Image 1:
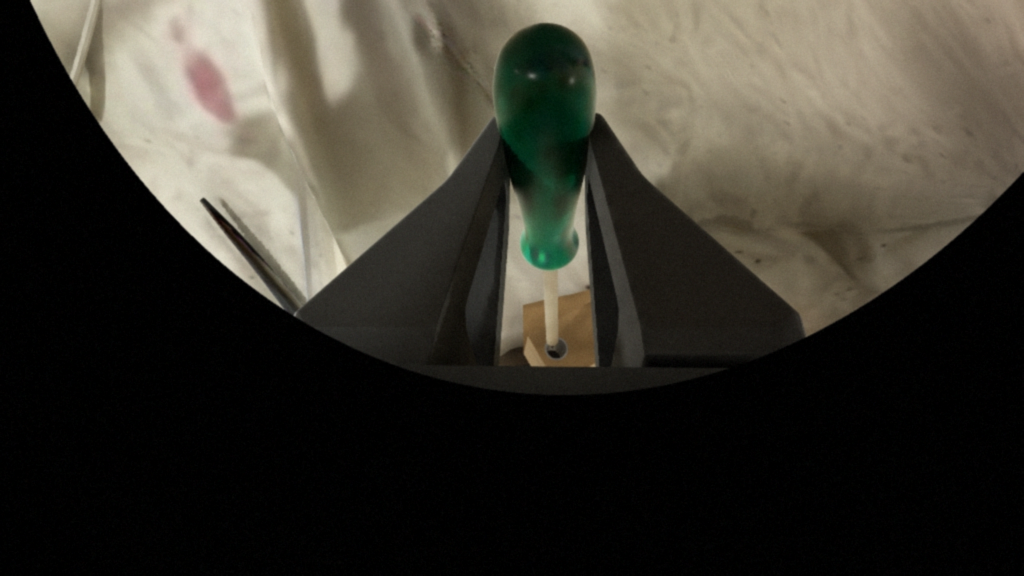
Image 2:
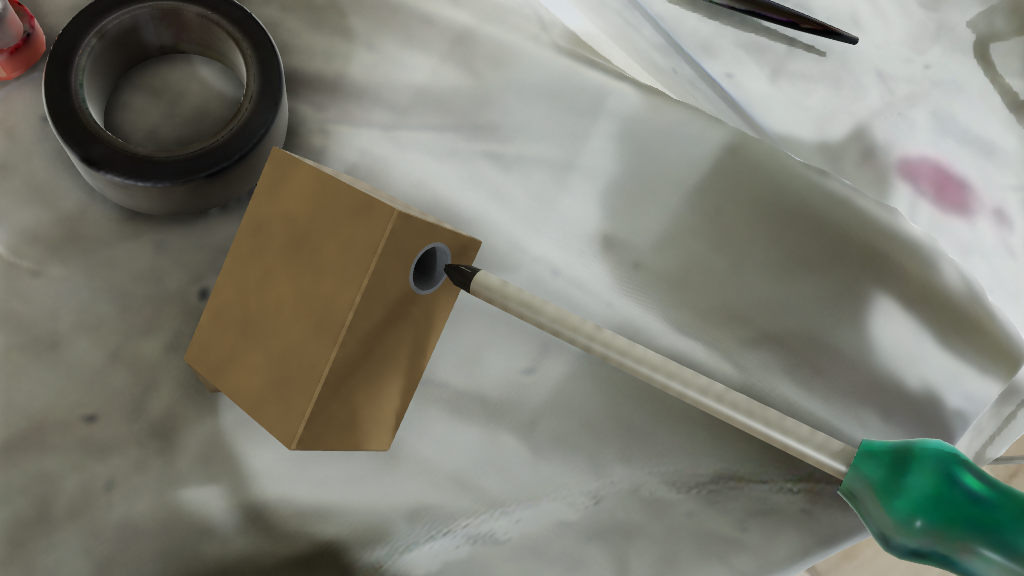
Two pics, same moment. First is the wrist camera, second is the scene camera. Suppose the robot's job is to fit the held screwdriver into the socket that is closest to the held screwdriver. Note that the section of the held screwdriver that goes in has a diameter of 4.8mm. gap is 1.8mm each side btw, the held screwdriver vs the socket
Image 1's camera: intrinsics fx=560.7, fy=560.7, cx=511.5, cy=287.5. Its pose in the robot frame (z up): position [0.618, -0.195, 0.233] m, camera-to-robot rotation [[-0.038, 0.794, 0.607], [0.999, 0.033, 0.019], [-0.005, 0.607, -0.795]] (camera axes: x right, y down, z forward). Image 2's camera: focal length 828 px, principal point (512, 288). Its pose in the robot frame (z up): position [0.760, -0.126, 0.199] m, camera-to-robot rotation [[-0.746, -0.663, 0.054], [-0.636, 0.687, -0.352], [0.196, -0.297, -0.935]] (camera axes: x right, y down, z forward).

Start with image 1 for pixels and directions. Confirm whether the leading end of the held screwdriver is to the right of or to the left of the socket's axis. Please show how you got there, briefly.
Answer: Leading end at (552, 346), socket at (556, 348)
Gap along the axis ≈ 2.0 mm
Pushed straight in, it lands at (552, 347)
Its miss has a component of 4.3 px to the left
Scale that way ≈ 2.37 px/mm
Offset = 4.3 / 2.37 = 1.8 mm
So: left
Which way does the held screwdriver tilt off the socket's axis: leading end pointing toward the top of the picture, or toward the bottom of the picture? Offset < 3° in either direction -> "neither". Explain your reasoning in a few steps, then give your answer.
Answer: Leading end at (552, 346)
50 mm back along its center line: (551, 291)
If it were straight, that would be at (567, 313)
The difference has a component of 22.1 px toward the top of the picture
At about 2.84 px/mm, that's 22.1 / 2.84 = 7.8 mm
Its back end leans asin(7.8 / 50) = 9° that way, so its leading end points toward the bottom of the picture
So: down
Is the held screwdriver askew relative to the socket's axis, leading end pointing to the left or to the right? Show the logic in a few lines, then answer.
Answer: Leading end at (552, 346)
50 mm back along its center line: (551, 291)
If it were straight, that would be at (567, 313)
The difference has a component of 15.1 px to the left
At about 2.97 px/mm, that's 15.1 / 2.97 = 5.1 mm
Its back end leans asin(5.1 / 50) = 6° that way, so its leading end points to the right
So: right
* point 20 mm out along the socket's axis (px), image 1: (561, 337)
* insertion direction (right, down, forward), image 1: [-0.03, 0.32, 0.95]
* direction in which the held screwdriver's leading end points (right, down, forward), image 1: [0.07, 0.47, 0.88]
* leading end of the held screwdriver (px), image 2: (445, 266)
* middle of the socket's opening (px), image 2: (430, 268)
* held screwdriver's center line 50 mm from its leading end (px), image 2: (707, 396)
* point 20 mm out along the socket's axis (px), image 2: (513, 314)
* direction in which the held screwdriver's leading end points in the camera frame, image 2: [-0.82, -0.40, 0.40]
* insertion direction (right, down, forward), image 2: [-0.73, -0.39, 0.56]
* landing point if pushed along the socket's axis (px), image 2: (438, 262)
